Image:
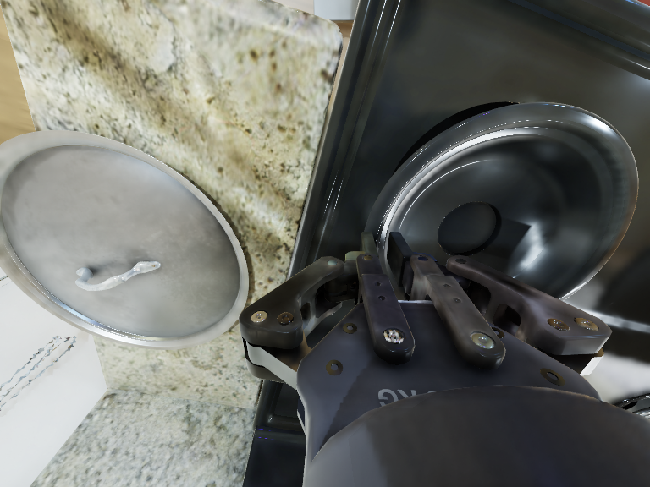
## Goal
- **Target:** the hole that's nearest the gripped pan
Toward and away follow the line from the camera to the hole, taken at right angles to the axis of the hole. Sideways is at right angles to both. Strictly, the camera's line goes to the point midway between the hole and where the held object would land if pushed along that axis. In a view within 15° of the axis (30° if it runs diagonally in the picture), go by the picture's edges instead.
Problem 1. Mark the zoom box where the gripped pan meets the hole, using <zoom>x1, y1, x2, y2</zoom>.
<zoom>250, 0, 650, 400</zoom>
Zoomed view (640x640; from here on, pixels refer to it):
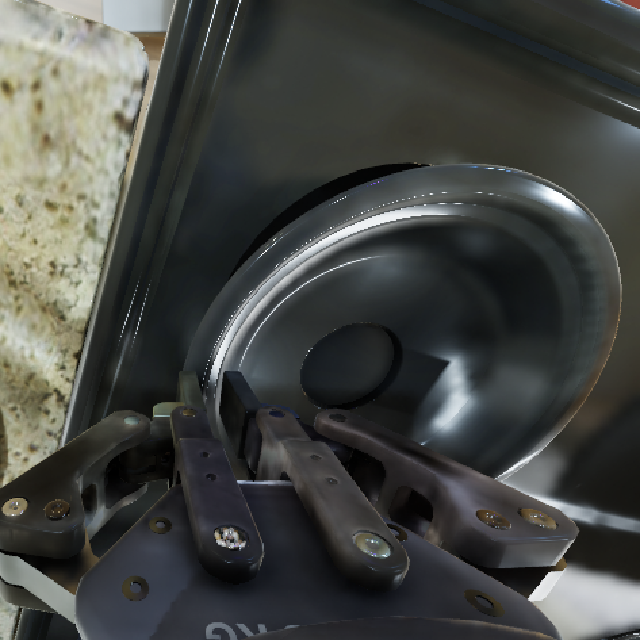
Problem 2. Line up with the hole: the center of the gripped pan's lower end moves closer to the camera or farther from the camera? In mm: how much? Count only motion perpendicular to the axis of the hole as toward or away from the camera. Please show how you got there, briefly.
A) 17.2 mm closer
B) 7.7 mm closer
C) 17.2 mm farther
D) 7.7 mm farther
Leading end at [345, 365], hole at [354, 330]
Gap along the axis ≈ 26.1 mm
Pushed straight in, it lands at [322, 346]
Its miss has a component of 11.4 px closer to the camera
Scale that way ≈ 1.49 px/mm
Offset = 11.4 / 1.49 = 7.7 mm
Answer: D
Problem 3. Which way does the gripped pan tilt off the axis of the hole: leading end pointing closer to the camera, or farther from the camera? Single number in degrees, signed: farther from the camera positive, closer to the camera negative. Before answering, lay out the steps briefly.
Leading end at [345, 365]
30 mm back along its center line: [380, 392]
If it were straight, that would be at [378, 393]
The difference has a component of 0.6 px farther from the camera
At about 1.79 px/mm, that's 0.6 / 1.79 = 0.3 mm
Its back end leans asin(0.3 / 30) = 1° that way, so its leading end points closer to the camera
Answer: -1
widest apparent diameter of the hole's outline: 335 px
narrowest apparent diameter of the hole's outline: 246 px
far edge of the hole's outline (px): [444, 399]
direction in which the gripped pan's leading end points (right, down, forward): [-0.02, -0.47, 0.88]
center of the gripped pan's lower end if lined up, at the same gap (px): [380, 348]
